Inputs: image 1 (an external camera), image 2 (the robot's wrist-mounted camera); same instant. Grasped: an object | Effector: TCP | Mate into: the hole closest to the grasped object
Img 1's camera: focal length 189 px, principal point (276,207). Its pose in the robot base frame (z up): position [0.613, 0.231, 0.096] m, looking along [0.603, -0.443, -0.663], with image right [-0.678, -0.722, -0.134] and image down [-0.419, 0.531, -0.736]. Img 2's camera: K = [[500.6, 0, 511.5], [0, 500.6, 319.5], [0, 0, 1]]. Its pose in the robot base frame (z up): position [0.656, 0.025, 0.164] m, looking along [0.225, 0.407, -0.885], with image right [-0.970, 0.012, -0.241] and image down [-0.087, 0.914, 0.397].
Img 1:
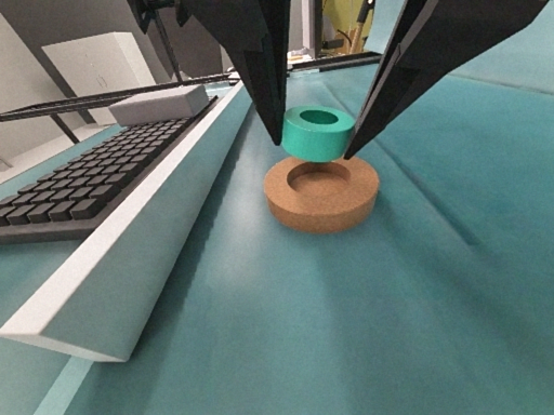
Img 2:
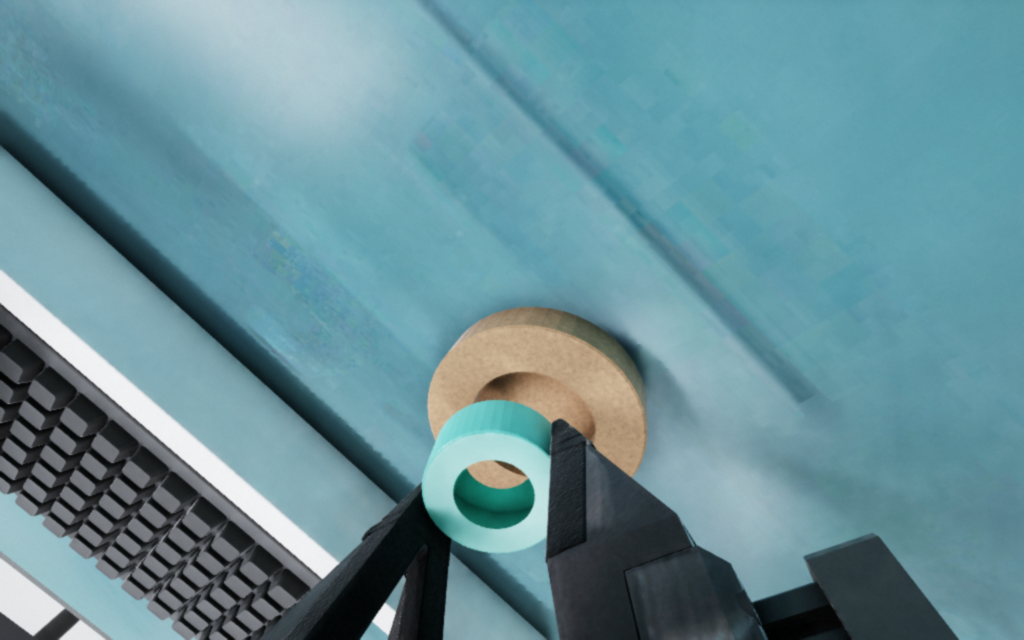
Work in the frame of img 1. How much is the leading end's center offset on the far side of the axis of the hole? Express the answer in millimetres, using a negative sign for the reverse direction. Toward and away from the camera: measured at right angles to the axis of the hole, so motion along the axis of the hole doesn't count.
5

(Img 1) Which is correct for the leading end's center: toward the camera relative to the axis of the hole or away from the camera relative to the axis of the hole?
Away

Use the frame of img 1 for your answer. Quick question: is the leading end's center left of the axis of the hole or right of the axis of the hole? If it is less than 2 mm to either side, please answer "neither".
Left

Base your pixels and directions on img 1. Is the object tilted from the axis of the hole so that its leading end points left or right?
Left

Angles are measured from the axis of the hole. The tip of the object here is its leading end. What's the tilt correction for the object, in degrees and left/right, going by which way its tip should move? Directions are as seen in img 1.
11° right

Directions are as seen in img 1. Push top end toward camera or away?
away

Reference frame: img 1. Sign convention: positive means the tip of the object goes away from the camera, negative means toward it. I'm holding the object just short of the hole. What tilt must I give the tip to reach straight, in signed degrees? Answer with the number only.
-2

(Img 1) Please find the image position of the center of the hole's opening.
(317,176)

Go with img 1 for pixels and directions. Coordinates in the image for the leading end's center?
(313,145)

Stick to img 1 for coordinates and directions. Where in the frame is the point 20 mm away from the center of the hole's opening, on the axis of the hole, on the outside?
(318,150)

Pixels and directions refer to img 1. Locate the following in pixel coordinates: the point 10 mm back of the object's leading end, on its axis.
(316,131)

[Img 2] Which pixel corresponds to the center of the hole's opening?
(531,427)

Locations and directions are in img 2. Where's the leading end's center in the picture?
(499,457)

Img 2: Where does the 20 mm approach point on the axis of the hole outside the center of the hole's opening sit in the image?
(518,463)

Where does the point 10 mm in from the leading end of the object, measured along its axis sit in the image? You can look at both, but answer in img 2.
(496,476)

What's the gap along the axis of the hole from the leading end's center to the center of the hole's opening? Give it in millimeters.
21 mm

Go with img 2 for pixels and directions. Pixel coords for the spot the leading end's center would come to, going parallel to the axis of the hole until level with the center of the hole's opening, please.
(515,420)

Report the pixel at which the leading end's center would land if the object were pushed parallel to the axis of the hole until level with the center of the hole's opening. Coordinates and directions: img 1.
(313,172)

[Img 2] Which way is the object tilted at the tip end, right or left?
Left
